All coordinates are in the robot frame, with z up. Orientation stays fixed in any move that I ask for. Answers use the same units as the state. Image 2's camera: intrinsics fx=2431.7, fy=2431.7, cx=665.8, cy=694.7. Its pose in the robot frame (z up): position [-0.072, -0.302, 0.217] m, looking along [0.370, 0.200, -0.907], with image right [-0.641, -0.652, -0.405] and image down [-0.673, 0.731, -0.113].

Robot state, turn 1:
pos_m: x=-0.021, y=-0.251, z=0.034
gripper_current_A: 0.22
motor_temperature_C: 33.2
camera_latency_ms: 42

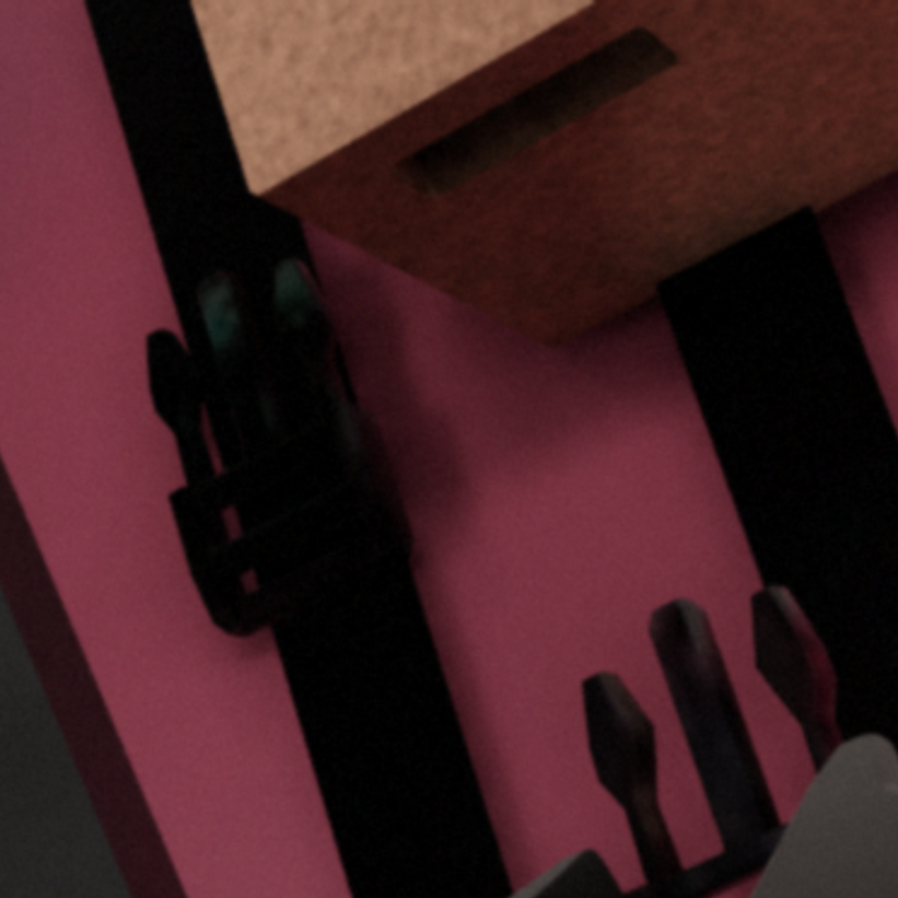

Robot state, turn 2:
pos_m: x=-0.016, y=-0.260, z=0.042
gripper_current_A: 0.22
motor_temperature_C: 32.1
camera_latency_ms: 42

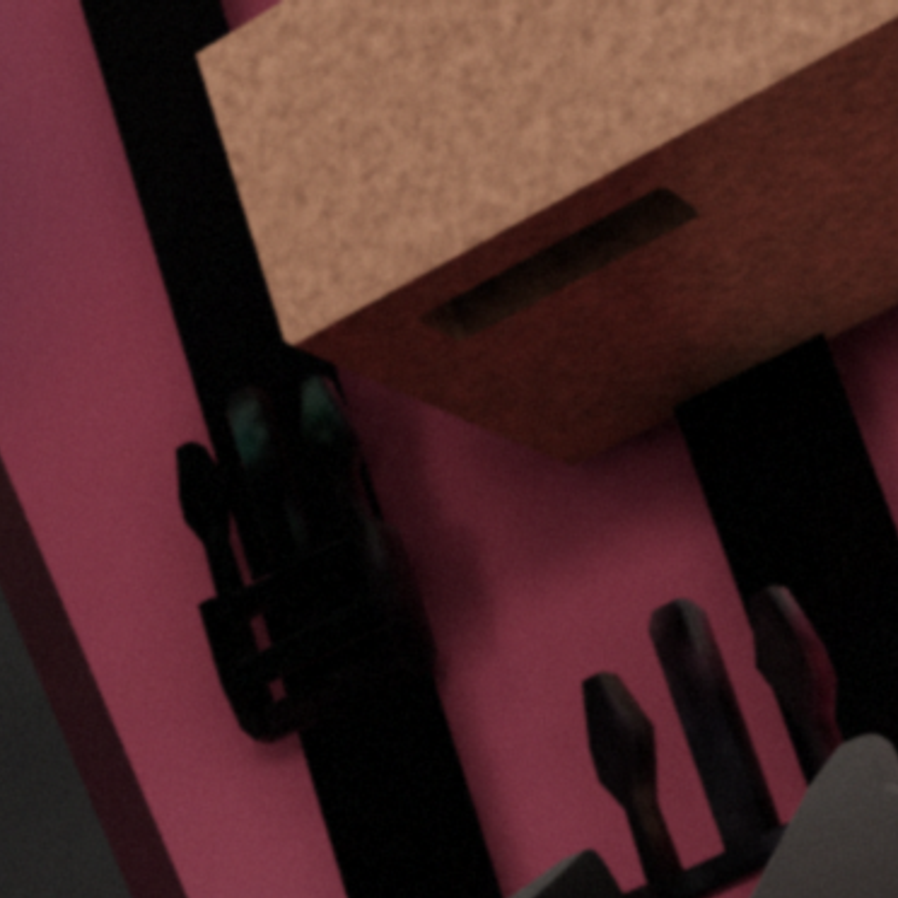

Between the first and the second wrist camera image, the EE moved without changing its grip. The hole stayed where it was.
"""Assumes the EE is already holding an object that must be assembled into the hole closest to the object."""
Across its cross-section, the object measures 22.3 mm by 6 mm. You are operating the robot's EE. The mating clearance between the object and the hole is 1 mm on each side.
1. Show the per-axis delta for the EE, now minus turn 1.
x=0.005, y=-0.009, z=0.008

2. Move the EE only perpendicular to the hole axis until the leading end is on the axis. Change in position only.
x=0.000, y=0.000, z=0.000

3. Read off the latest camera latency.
42 ms

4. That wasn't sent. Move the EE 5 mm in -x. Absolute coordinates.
x=-0.021, y=-0.260, z=0.042
